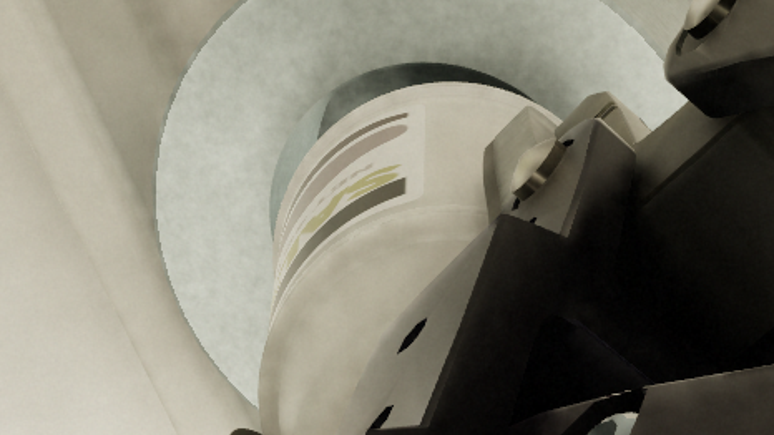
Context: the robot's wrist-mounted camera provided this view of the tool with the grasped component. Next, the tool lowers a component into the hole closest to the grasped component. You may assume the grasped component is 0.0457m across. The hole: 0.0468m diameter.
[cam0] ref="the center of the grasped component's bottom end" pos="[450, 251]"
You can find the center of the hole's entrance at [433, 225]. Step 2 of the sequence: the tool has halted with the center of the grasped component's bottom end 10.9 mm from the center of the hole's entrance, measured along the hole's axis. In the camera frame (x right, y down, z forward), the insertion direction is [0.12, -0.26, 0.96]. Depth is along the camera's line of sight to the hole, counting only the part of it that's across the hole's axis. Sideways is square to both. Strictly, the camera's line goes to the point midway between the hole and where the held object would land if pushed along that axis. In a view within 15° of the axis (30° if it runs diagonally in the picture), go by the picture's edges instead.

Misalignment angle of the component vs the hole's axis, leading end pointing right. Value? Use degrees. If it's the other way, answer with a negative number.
-8
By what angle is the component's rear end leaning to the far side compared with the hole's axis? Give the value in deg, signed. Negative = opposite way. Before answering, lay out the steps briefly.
Leading end at [450, 251]
10 mm back along its center line: [450, 274]
If it were straight, that would be at [435, 281]
The difference has a component of 12.8 px to the near side
At about 7.28 px/mm, that's 12.8 / 7.28 = 1.8 mm
Its rear end leans asin(1.8 / 10) = 10° that way, so its leading end points to the far side
Final answer: -10
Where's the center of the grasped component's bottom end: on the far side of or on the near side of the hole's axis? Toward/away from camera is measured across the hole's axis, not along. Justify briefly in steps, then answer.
Leading end at [450, 251], hole at [433, 225]
Gap along the axis ≈ 10.9 mm
Pushed straight in, it lands at [466, 222]
Its miss has a component of 18.3 px to the near side
Scale that way ≈ 6.65 px/mm
Offset = 18.3 / 6.65 = 2.8 mm
Final answer: near side
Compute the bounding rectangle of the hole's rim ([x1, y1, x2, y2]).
[269, 62, 600, 378]
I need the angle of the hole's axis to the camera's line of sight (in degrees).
24°
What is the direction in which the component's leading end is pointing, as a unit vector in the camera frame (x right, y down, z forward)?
[-0.08, -0.17, 0.98]
